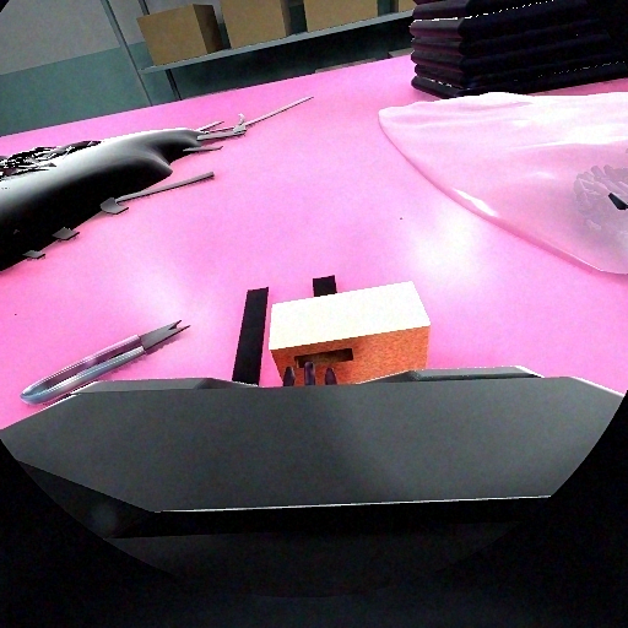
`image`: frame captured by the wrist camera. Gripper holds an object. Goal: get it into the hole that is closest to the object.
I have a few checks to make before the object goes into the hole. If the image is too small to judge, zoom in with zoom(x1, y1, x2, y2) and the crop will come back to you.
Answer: zoom(260, 280, 400, 420)
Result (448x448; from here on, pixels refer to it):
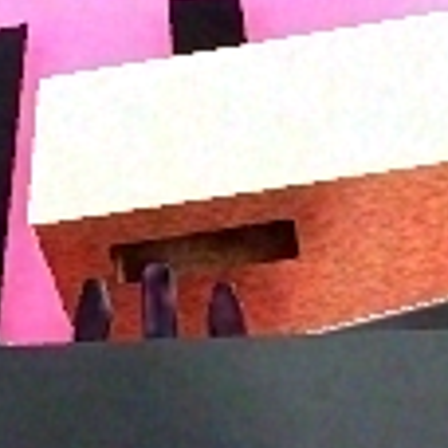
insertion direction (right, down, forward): [-0.04, -0.66, 0.75]

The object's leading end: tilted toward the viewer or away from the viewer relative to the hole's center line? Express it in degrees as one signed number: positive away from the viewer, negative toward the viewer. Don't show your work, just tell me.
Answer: -1

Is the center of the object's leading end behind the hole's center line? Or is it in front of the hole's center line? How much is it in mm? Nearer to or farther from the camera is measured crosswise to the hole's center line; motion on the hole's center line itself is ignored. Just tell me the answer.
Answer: in front, 0.3 mm
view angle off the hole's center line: 49°
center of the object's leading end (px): (158, 271)
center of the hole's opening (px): (204, 252)
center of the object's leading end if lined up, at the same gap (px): (205, 269)

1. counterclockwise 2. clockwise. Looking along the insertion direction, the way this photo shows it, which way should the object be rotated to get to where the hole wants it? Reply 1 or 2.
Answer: 1

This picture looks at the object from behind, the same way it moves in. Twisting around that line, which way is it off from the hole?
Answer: Clockwise.
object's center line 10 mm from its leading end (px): (160, 335)
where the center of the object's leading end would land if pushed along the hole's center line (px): (157, 253)
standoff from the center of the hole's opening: 2.9 mm
